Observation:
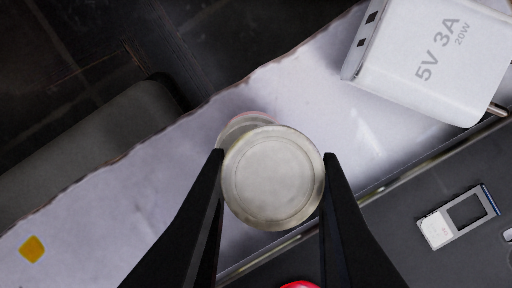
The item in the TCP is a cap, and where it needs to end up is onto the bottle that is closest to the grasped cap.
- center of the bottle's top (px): (252, 161)
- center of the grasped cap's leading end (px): (272, 173)
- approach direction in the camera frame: [0.01, -0.18, 0.98]
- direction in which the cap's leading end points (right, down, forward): [0.06, -0.10, 0.99]
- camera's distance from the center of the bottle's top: 13.6 cm
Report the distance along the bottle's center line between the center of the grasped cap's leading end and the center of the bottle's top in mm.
Hard to tell from nearly end-on: probably 0 to 13 mm. A look from the side would settle it.
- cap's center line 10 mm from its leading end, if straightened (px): (273, 181)
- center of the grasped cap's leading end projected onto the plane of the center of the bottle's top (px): (272, 170)
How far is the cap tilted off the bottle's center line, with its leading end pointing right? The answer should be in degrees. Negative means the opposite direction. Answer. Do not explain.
3
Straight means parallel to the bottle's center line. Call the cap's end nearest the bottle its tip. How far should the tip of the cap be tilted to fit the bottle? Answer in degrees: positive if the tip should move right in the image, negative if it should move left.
-3°
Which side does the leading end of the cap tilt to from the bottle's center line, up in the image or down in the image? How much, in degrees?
down, 5°
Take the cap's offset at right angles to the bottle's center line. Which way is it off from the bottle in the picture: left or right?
Right
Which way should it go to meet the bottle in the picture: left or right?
Left
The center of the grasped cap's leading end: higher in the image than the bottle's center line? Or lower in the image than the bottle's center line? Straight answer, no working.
lower
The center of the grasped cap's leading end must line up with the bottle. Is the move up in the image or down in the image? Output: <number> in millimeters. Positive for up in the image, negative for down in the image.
3
